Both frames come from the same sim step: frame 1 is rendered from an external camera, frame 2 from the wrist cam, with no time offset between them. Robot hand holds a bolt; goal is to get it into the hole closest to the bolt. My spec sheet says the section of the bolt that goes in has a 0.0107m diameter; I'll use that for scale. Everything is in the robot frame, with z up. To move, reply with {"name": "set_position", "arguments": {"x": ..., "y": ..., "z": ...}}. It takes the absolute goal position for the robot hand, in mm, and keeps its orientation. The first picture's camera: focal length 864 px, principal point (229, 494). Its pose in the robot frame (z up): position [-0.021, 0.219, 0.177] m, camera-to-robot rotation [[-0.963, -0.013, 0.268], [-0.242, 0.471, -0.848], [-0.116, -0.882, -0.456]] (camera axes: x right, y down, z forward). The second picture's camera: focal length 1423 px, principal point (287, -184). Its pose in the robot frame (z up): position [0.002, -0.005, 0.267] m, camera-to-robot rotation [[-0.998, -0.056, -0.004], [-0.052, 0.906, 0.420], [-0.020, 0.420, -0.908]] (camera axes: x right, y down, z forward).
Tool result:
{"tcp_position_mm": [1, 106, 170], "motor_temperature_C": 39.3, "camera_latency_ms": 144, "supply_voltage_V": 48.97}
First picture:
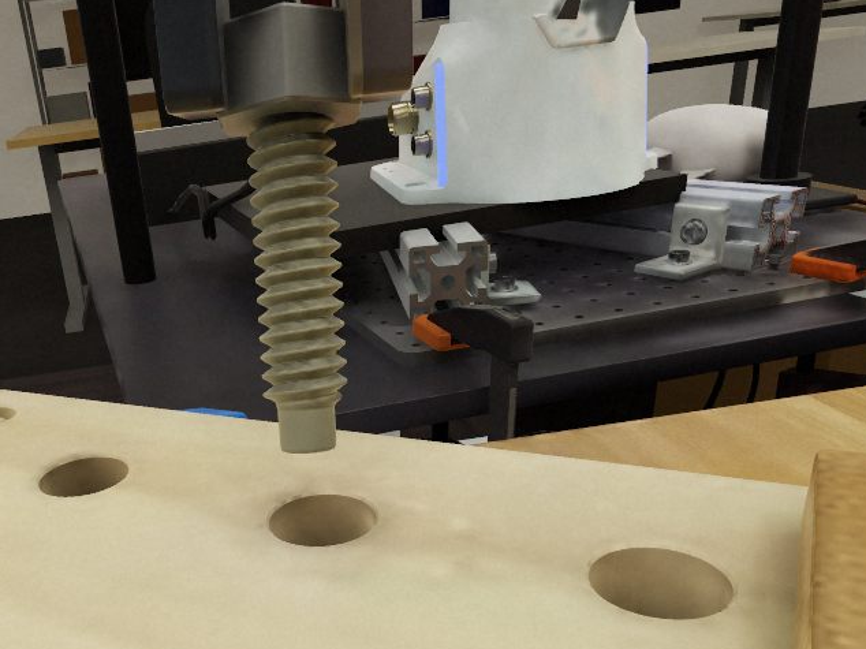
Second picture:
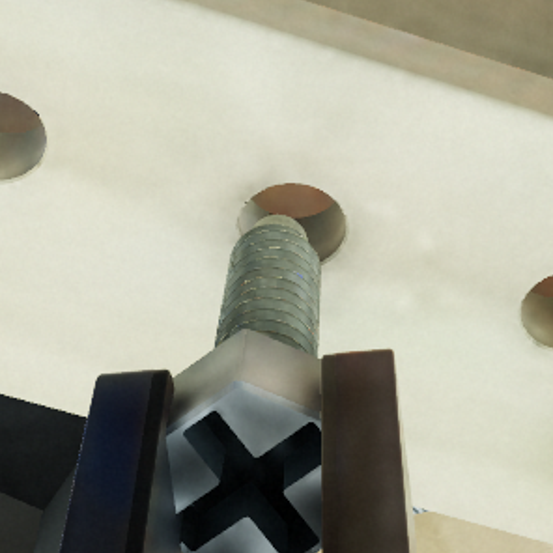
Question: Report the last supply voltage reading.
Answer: 48.97 V
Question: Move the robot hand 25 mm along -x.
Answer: {"name": "set_position", "arguments": {"x": -24, "y": 106, "z": 170}}
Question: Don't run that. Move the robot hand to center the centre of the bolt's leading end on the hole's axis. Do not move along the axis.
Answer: {"name": "set_position", "arguments": {"x": -1, "y": 110, "z": 170}}
